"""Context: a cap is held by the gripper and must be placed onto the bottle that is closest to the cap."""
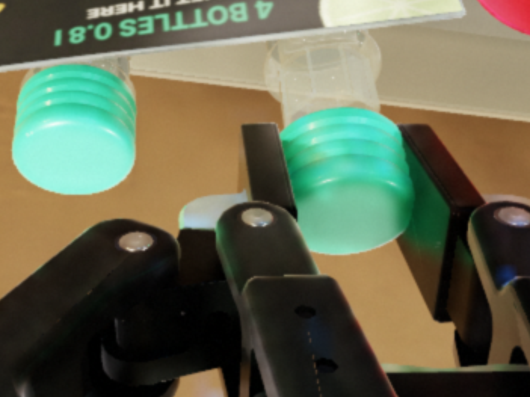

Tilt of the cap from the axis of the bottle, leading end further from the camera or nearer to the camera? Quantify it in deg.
1 deg further

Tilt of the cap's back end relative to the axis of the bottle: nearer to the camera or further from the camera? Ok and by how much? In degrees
1 deg nearer

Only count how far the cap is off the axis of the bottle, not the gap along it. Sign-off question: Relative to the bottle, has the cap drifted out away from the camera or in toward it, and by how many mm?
In toward the camera, 3 mm

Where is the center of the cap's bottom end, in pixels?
(335, 149)

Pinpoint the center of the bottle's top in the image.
(331, 123)

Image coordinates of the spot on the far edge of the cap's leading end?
(342, 188)

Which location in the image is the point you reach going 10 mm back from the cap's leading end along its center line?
(342, 190)

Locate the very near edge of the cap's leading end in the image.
(327, 105)

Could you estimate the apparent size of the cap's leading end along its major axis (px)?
135

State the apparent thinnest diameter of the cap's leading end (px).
83

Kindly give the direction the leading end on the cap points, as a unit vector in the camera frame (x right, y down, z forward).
[-0.01, -0.76, 0.65]

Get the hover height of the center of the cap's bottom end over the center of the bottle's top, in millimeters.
10

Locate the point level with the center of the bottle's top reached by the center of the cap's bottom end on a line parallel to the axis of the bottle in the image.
(329, 112)

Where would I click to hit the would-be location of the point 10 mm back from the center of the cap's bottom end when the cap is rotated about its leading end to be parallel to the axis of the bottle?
(343, 190)

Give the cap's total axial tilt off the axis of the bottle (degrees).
1
